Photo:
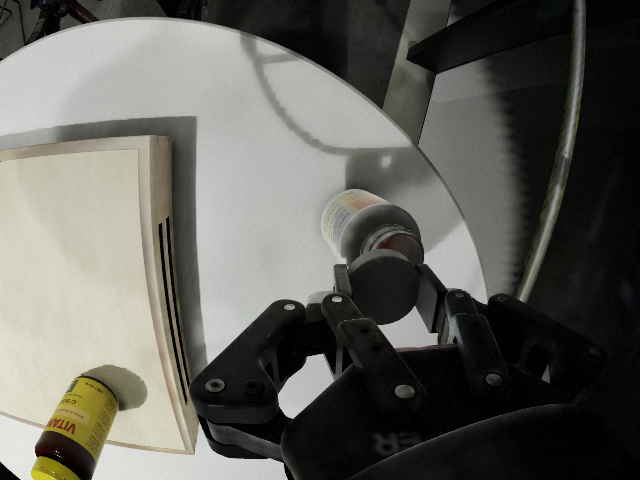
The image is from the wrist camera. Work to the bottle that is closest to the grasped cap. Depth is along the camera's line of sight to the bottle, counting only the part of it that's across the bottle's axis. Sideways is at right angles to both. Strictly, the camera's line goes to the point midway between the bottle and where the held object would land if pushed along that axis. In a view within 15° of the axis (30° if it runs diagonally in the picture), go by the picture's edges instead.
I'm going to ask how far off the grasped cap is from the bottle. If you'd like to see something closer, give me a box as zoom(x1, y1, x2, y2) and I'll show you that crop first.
zoom(290, 200, 460, 370)
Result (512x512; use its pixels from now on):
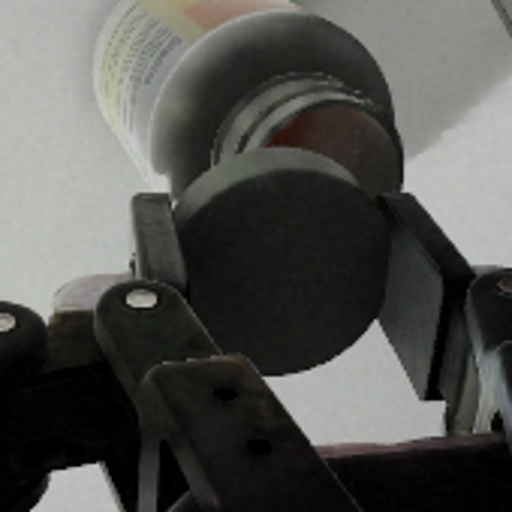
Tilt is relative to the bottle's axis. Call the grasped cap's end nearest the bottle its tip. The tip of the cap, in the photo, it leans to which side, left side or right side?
right
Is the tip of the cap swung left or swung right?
It's swung right.
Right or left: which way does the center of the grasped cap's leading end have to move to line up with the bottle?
right
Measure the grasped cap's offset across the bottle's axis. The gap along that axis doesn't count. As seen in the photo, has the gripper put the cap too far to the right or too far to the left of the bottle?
It has put it too far to the left.
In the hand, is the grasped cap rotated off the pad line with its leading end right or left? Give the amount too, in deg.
left, 1°
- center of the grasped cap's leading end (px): (270, 252)
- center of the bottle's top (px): (326, 185)
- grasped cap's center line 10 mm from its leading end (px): (281, 276)
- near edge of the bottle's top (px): (271, 126)
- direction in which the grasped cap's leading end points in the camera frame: [-0.02, -0.30, 0.96]
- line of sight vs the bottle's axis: 32°
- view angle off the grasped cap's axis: 28°
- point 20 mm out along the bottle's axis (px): (371, 225)
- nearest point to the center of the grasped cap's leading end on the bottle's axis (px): (351, 207)
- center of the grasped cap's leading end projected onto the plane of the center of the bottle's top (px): (250, 227)
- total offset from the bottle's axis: 17.0 mm
